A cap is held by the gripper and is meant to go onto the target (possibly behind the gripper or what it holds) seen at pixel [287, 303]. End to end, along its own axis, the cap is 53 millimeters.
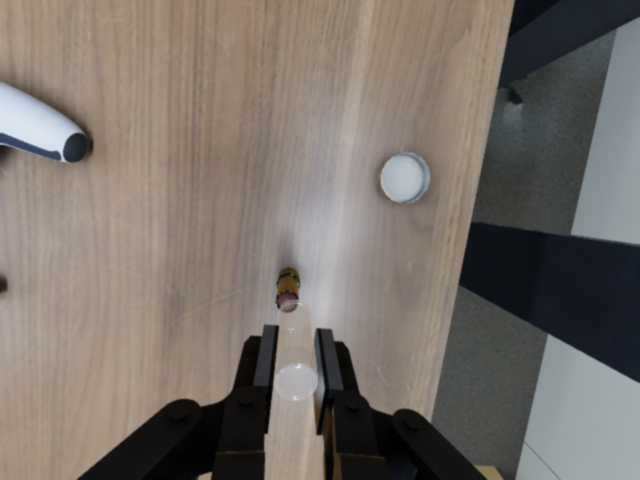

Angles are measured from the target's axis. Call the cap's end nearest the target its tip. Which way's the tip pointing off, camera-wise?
Toward the camera.
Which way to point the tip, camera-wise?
Away from the camera.
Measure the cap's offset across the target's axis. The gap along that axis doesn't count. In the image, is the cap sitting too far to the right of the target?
Yes
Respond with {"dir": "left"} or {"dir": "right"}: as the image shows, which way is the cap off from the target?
{"dir": "right"}
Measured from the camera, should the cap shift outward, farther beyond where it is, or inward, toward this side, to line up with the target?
Outward
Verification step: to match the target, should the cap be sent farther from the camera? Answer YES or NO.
YES
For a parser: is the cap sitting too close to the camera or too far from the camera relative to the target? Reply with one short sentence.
It is too close to the camera.
